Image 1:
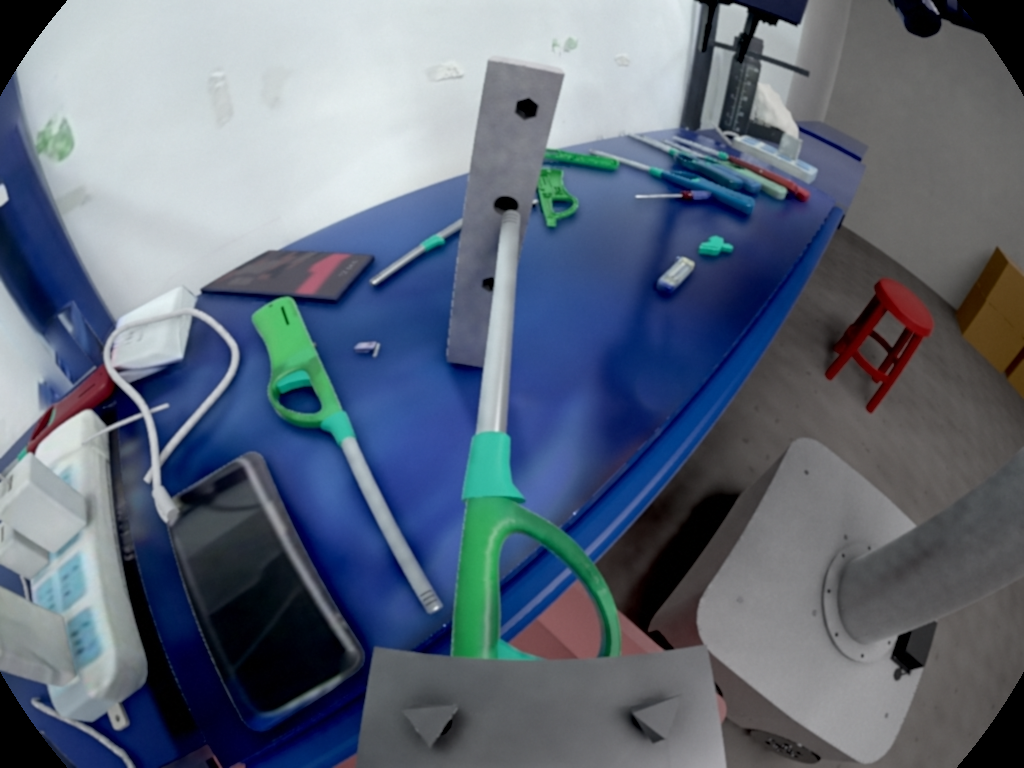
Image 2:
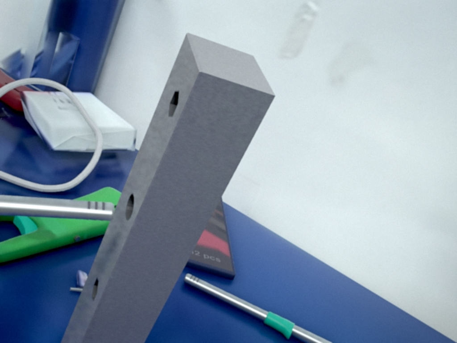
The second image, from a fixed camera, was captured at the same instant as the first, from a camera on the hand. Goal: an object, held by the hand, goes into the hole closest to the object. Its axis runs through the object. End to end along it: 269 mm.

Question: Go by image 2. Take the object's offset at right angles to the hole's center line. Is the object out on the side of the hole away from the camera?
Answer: No
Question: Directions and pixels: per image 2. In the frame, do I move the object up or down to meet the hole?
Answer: up
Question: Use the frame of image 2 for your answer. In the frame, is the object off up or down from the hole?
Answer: down
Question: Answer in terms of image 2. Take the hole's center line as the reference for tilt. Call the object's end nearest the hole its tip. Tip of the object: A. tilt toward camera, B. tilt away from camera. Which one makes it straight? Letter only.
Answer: B
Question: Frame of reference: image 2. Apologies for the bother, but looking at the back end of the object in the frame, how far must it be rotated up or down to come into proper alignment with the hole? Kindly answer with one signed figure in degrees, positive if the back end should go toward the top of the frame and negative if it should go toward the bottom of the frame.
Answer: +9°
